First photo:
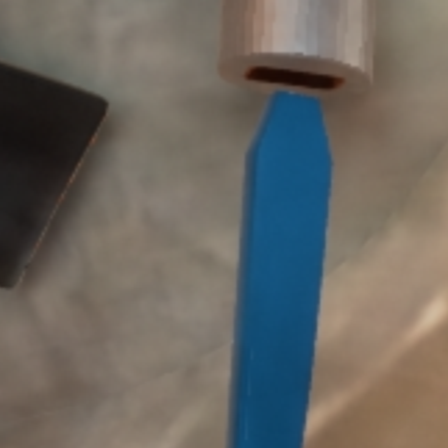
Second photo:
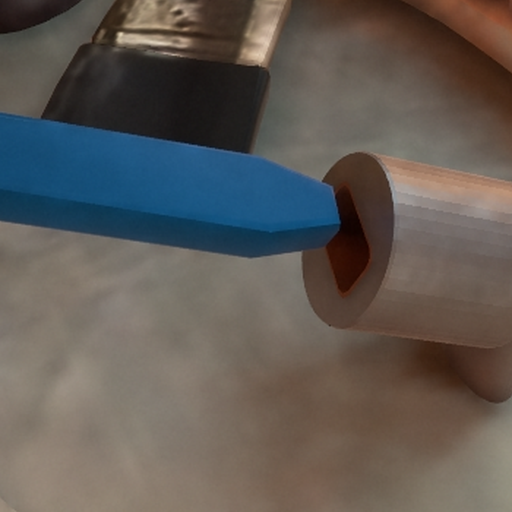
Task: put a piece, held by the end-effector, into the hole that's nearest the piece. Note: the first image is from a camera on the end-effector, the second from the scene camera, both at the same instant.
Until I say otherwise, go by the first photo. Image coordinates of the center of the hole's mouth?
(294, 78)
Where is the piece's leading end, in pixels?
(293, 95)
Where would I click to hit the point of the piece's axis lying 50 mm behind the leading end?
(274, 347)
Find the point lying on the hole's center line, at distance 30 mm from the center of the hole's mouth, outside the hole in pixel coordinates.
(284, 223)
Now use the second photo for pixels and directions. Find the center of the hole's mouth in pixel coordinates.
(343, 238)
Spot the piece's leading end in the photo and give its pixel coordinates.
(327, 218)
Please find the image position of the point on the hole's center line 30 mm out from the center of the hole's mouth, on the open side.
(177, 210)
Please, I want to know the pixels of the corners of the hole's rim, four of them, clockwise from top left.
(345, 179), (373, 258), (341, 299), (318, 220)
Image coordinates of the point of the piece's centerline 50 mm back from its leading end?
(25, 170)
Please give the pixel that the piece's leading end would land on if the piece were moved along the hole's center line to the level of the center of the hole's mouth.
(352, 222)
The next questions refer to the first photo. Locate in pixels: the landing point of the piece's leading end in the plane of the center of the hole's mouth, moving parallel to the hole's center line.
(294, 73)
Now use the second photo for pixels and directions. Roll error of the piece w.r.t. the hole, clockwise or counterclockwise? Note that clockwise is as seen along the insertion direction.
clockwise
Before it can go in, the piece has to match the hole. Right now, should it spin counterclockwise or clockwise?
counterclockwise
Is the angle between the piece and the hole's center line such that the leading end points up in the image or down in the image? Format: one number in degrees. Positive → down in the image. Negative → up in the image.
-1
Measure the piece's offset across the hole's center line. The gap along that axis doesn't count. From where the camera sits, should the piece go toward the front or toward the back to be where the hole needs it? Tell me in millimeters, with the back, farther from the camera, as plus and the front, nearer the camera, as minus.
+1.9 mm
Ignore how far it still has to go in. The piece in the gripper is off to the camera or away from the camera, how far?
To the camera, 1.9 mm.
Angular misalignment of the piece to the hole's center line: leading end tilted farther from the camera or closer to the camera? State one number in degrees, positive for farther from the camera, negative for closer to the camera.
-1
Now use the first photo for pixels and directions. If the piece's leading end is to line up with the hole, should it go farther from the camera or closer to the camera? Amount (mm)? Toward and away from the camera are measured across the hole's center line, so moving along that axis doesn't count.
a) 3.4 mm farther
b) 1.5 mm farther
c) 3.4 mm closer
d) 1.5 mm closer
a
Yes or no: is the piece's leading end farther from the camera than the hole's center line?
no
